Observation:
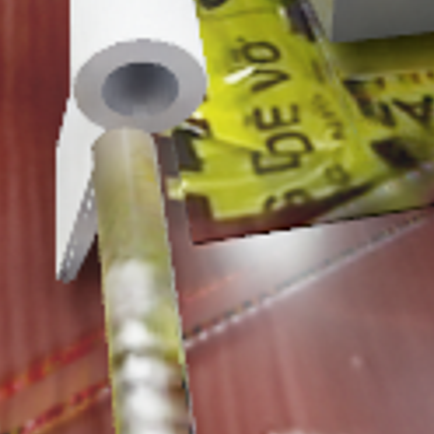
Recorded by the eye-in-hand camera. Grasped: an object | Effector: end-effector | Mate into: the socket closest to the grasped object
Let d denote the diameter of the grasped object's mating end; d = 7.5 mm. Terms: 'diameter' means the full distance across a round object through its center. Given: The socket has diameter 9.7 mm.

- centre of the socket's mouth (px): (140, 91)
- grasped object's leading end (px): (122, 146)
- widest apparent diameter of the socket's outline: 78 px
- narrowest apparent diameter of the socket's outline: 55 px
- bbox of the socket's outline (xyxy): [101, 61, 179, 117]
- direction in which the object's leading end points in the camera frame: [-0.13, -0.87, 0.47]
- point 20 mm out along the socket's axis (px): (154, 224)
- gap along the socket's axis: 9.1 mm
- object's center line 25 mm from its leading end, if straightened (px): (138, 350)
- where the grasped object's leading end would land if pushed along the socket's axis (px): (118, 90)
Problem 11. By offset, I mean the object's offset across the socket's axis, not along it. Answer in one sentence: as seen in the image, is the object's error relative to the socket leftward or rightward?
Its error is leftward.
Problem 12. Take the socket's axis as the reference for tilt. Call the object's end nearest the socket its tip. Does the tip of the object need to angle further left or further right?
Further right
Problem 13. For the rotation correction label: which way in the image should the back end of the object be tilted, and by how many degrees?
Left, 1.9°
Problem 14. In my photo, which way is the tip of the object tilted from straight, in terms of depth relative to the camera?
Toward the camera
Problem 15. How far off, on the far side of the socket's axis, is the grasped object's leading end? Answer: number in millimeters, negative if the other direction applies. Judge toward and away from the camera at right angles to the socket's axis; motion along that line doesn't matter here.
-0.4
